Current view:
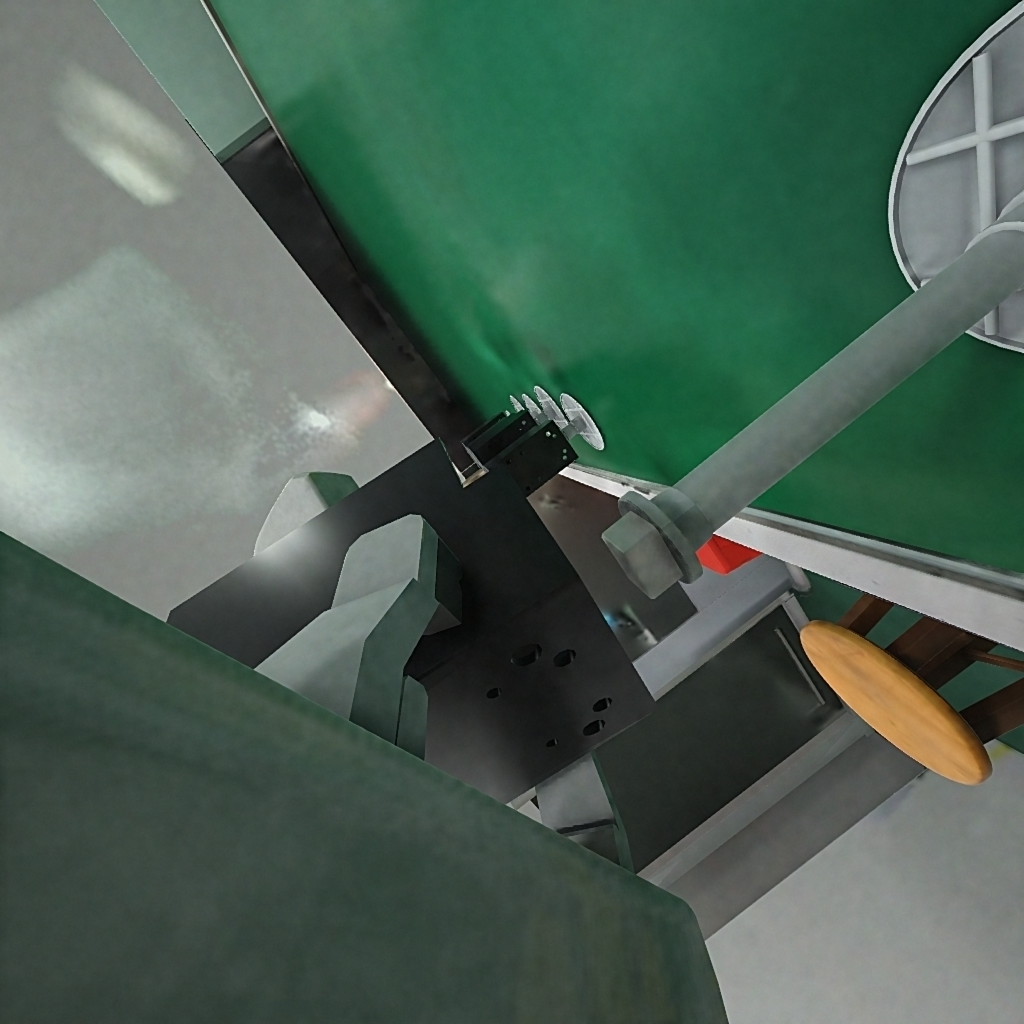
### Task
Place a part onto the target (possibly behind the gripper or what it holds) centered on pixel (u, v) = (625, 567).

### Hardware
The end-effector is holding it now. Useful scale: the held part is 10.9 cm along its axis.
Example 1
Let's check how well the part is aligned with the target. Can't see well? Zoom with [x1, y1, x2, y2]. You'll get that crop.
[340, 460, 740, 860]
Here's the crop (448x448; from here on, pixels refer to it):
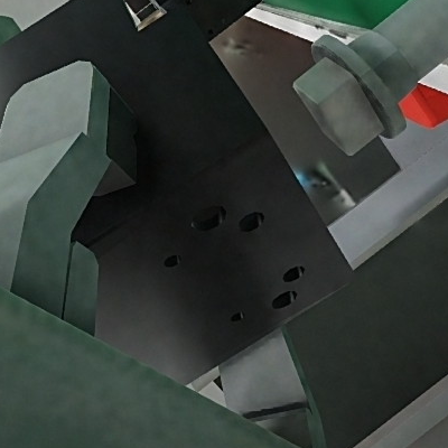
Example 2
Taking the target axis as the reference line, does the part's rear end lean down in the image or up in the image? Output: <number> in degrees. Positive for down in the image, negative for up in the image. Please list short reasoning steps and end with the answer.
Leading end at (273, 145)
30 mm back along its center line: (160, 217)
If it were straight, that would be at (166, 227)
The difference has a component of 12.0 px up in the image
At about 4.58 px/mm, that's 12.0 / 4.58 = 2.6 mm
Its rear end leans asin(2.6 / 30) = 5° that way, so its leading end points down in the image
So: -5
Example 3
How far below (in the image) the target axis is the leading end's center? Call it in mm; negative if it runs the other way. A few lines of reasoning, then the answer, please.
Leading end at (273, 145), target at (320, 120)
Gap along the axis ≈ 12.2 mm
Pushed straight on, it lands at (316, 112)
Its miss has a component of 8.7 px up in the image
Scale that way ≈ 4.53 px/mm
Offset = 8.7 / 4.53 = 1.9 mm
So: -1.9
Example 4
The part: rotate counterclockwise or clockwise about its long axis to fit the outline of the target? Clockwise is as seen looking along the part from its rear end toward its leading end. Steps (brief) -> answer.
Across its leading end, its midline runs from (236, 90) to (322, 219)
Matched to the target, that would run from (243, 101) to (315, 207)
So it's rolled about 12° clockwise
So: counterclockwise
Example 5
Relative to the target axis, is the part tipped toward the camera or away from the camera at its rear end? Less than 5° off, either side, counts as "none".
none
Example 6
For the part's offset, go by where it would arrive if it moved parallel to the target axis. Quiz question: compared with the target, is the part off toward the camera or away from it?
Toward it
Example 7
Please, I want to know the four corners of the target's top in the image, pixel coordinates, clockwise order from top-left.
(289, 81), (316, 105), (351, 160), (323, 133)
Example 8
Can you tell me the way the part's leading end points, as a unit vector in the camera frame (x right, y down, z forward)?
[0.84, -0.54, -0.02]
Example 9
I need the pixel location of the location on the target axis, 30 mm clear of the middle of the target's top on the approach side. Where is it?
(217, 199)
